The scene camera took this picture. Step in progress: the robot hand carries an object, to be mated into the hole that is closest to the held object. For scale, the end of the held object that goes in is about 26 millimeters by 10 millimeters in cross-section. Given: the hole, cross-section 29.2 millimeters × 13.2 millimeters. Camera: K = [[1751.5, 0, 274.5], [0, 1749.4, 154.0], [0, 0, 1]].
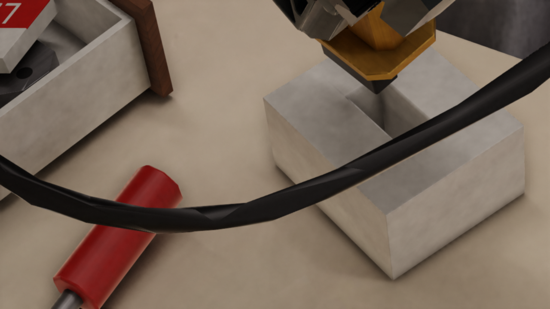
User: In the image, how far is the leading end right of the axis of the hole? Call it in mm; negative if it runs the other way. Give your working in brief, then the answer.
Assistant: Leading end at (360, 65), hole at (390, 110)
Gap along the axis ≈ 18.7 mm
Pushed straight in, it lands at (365, 104)
Its miss has a component of 24.7 px left
Scale that way ≈ 3.09 px/mm
Offset = 24.7 / 3.09 = 8.0 mm
=> -8.0
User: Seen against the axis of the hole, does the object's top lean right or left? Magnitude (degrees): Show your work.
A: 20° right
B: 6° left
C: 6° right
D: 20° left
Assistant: Leading end at (360, 65)
10 mm back along its center line: (355, 46)
If it were straight, that would be at (358, 43)
The difference has a component of 3.2 px left
At about 3.2 px/mm, that's 3.2 / 3.2 = 1.0 mm
Its top leans asin(1.0 / 10) = 6° that way, so its leading end points right
=> B
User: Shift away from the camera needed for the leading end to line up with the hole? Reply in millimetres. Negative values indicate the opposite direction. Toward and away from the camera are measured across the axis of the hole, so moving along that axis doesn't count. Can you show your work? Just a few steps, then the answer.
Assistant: Leading end at (360, 65), hole at (390, 110)
Gap along the axis ≈ 18.7 mm
Pushed straight in, it lands at (365, 104)
Its miss has a component of 9.0 px away from the camera
Scale that way ≈ 2.29 px/mm
Offset = 9.0 / 2.29 = 3.9 mm
=> -3.9
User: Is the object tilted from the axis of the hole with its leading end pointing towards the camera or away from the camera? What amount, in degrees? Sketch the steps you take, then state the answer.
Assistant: If it were straight, the object would be seen about 44° from end-on
It's seen about 37° from end-on
Its top leans 44 - 37 = 7° towards the camera, so its leading end points away from the camera
=> Away, 7°
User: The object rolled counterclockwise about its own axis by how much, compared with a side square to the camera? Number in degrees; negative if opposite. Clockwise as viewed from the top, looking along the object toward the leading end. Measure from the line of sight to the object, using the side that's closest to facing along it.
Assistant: 30
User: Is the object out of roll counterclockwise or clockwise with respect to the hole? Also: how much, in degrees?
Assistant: Counterclockwise, 4°
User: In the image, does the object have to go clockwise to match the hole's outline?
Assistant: Yes.
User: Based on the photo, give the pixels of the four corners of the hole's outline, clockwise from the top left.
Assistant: (345, 96), (379, 75), (437, 126), (402, 148)
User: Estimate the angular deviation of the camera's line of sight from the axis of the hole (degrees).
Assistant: 42°
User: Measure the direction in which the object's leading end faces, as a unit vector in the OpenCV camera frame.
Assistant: [0.21, 0.54, 0.82]
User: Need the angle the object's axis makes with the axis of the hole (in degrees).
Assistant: 9°
